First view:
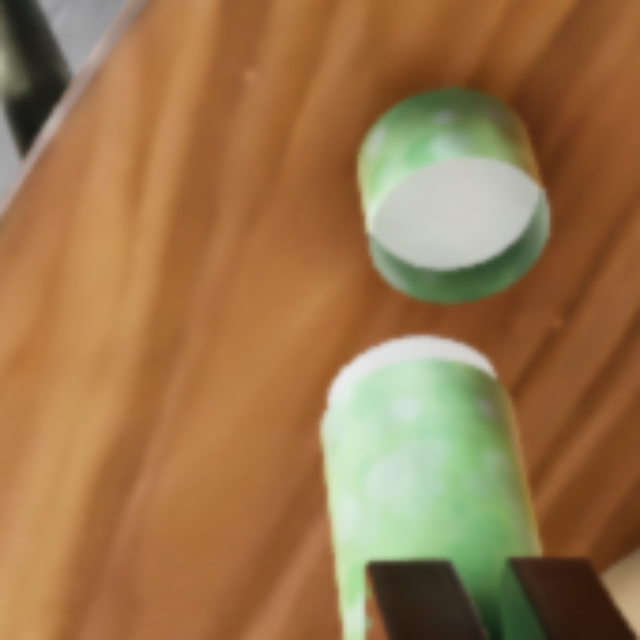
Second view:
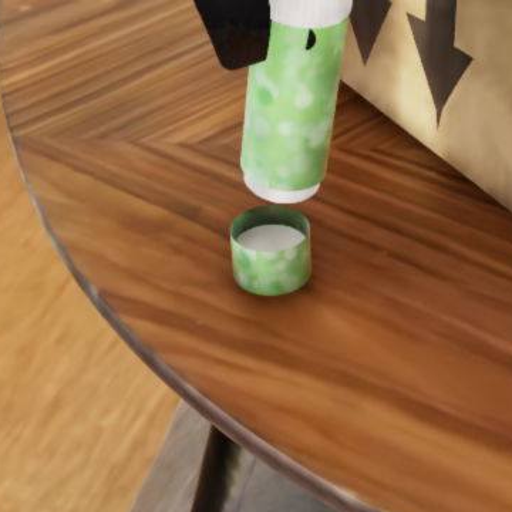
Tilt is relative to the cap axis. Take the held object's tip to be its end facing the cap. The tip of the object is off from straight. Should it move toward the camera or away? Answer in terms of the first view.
away
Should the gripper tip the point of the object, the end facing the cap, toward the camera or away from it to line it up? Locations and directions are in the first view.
Away from it
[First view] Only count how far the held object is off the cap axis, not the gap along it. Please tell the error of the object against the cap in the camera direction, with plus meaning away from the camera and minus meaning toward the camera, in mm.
+3.8 mm
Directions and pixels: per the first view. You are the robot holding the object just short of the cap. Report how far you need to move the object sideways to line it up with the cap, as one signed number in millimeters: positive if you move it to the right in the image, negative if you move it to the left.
+7.6 mm
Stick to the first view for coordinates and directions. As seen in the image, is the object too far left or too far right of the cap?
Too far left
